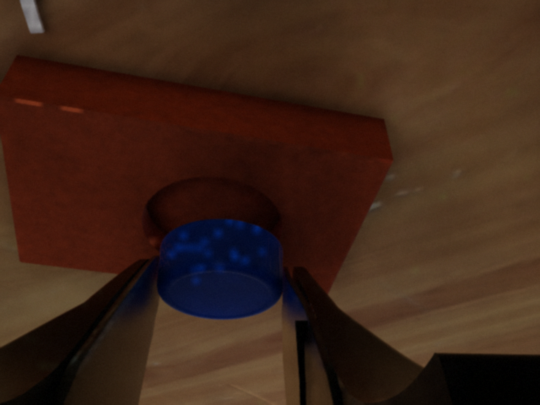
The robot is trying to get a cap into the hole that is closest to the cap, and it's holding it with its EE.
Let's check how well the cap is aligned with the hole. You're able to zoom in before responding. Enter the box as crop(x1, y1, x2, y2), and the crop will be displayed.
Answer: crop(140, 100, 420, 380)
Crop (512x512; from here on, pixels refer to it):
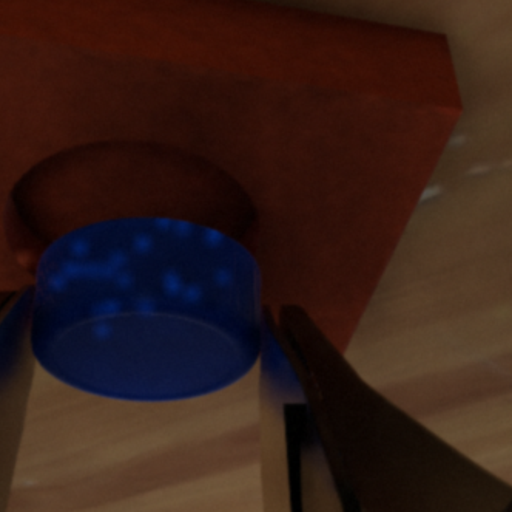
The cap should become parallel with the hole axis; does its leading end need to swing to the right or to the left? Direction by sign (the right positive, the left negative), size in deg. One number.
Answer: 1
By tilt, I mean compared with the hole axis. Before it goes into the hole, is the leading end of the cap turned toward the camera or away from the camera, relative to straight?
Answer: toward
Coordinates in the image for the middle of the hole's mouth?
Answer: (132, 232)
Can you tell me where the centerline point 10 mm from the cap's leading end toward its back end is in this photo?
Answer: (146, 344)
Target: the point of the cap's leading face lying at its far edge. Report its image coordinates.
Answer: (144, 330)
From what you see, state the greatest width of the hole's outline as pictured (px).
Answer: 257 px
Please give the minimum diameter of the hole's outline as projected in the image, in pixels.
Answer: 170 px
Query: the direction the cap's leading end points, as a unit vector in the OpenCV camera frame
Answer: [-0.01, -0.81, 0.58]
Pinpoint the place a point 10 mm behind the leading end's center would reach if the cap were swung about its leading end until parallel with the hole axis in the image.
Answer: (145, 338)
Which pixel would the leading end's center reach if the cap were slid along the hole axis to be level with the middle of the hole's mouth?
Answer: (152, 233)
